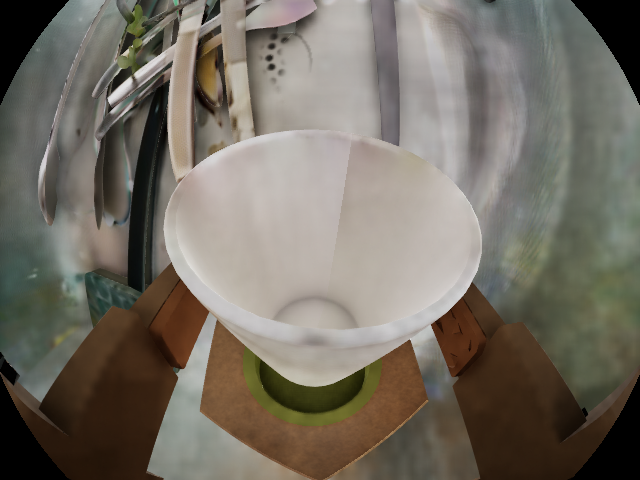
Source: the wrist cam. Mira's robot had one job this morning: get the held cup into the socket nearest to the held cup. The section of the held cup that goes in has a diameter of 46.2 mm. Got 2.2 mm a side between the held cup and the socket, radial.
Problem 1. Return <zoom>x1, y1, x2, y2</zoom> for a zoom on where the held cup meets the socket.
<zoom>20, 90, 410, 480</zoom>
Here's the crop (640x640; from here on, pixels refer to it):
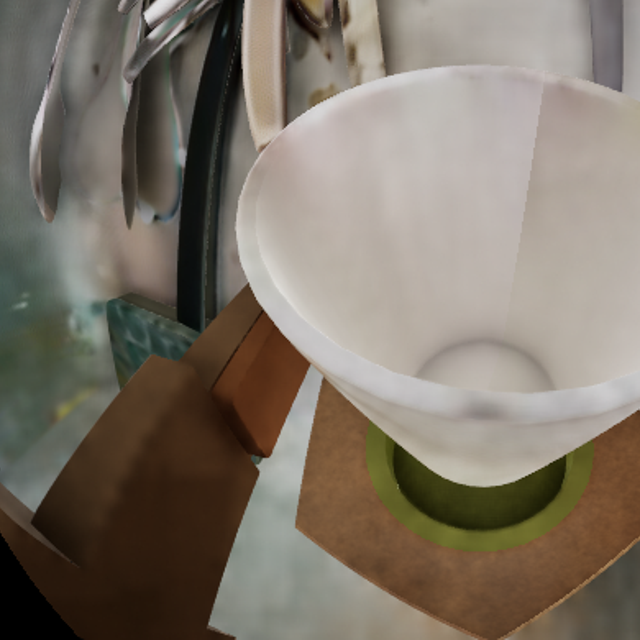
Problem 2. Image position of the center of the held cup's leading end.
[482, 407]
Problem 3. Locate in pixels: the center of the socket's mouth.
[479, 439]
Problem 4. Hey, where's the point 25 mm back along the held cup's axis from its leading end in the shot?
[486, 364]
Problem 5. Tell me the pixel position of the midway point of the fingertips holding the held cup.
[492, 279]
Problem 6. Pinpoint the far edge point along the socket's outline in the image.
[480, 363]
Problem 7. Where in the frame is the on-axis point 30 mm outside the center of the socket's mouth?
[480, 381]
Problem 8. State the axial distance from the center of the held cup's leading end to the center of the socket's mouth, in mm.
5.7
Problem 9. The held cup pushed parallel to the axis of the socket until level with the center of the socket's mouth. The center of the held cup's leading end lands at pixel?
[482, 416]
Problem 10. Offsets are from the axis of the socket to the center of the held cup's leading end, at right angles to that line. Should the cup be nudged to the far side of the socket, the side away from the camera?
No
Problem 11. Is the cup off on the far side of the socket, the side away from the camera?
Yes
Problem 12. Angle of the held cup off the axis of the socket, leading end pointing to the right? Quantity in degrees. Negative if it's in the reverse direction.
-1
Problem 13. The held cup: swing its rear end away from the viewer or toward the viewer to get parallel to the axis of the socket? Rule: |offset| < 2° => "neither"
Away
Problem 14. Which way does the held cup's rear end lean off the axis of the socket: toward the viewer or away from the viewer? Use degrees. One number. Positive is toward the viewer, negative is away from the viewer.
7
